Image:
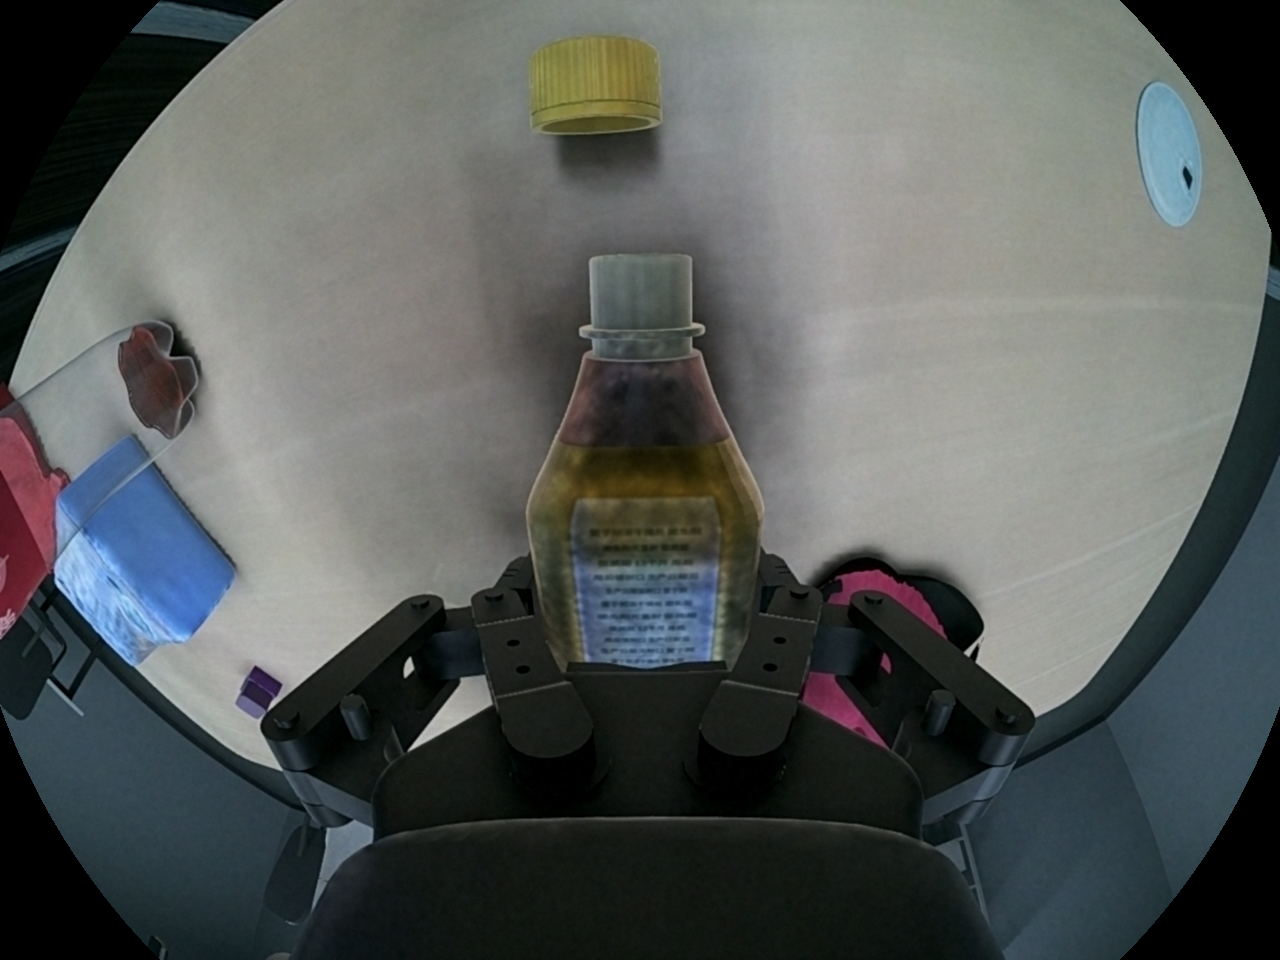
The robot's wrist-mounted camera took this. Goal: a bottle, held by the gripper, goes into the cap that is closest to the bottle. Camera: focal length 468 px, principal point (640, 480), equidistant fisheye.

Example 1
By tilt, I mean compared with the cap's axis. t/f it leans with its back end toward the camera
true
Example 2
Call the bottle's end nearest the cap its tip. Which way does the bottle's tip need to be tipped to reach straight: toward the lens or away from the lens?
Toward the lens, by 10.6°.
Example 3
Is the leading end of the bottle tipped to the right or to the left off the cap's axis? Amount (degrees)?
Right, 0.7°
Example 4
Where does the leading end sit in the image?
(640, 256)
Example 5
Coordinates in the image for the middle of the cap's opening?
(596, 125)
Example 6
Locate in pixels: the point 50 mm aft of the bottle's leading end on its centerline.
(644, 442)
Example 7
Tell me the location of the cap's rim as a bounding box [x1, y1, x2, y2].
[541, 116, 651, 133]
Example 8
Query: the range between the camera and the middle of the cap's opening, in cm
12.0 cm
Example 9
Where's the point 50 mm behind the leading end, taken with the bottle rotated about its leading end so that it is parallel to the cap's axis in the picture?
(644, 429)
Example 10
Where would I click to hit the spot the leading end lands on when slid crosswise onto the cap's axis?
(602, 259)
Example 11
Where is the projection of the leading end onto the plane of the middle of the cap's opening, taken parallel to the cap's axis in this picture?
(636, 124)
